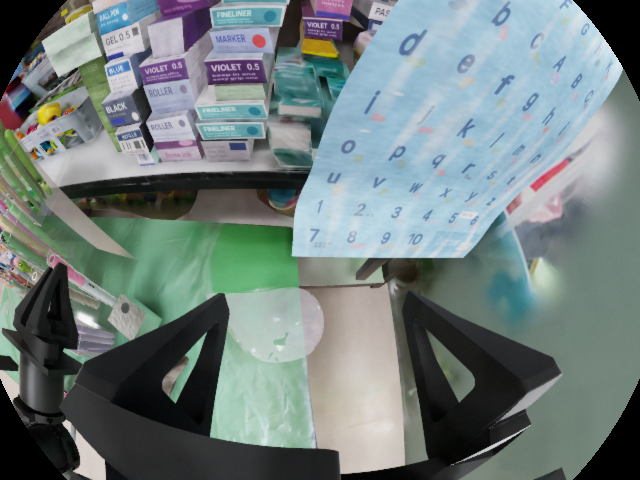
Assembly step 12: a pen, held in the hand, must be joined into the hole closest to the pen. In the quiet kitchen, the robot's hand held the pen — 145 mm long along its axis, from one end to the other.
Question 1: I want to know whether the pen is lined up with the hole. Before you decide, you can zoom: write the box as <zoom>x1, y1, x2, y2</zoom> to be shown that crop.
<zoom>70, 260, 170, 360</zoom>
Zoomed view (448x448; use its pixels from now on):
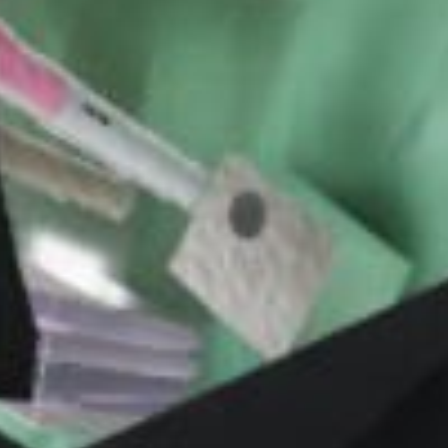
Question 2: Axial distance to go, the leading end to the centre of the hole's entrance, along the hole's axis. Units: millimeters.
Can't tell exactly at this size: about 17 to 60 mm. A closer look would help.
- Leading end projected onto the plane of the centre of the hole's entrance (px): (247, 209)
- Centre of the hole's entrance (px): (247, 215)
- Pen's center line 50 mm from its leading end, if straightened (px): (102, 149)
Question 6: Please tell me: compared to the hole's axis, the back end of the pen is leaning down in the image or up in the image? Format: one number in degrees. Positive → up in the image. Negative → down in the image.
5
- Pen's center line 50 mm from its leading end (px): (110, 136)
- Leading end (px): (196, 189)
